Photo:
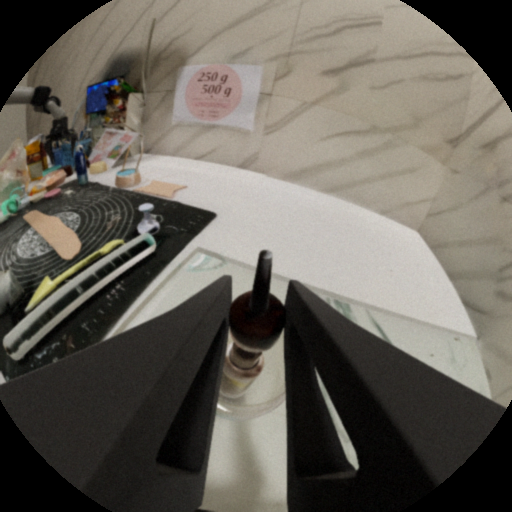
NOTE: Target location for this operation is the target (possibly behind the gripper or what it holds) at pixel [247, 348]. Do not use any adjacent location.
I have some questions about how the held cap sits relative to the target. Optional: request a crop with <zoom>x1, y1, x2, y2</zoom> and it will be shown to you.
<zoom>200, 210, 390, 400</zoom>
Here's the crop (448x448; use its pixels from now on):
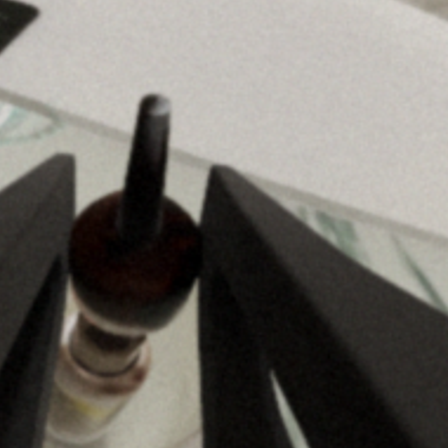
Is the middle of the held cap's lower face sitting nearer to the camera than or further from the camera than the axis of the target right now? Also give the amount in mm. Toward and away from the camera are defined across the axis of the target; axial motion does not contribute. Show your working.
Bottom at [130, 283], target at [112, 325]
Gap along the axis ≈ 24.5 mm
Pushed straight on, it lands at [109, 339]
Its miss has a component of 13.7 px nearer to the camera
Scale that way ≈ 4.07 px/mm
Offset = 13.7 / 4.07 = 3.4 mm
Final answer: Nearer, 3.4 mm
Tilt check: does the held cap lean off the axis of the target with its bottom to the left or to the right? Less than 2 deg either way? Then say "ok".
Right
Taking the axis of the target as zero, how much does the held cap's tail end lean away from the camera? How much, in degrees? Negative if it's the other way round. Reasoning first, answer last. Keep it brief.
If it were straight, the held cap would be seen about 32° from end-on
It's seen about 26° from end-on
Its tail end leans 32 - 26 = 6° nearer to the camera, so its bottom points further from the camera
Final answer: -6
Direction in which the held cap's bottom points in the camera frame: [-0.06, 0.72, 0.69]
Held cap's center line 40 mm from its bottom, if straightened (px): [194, 102]
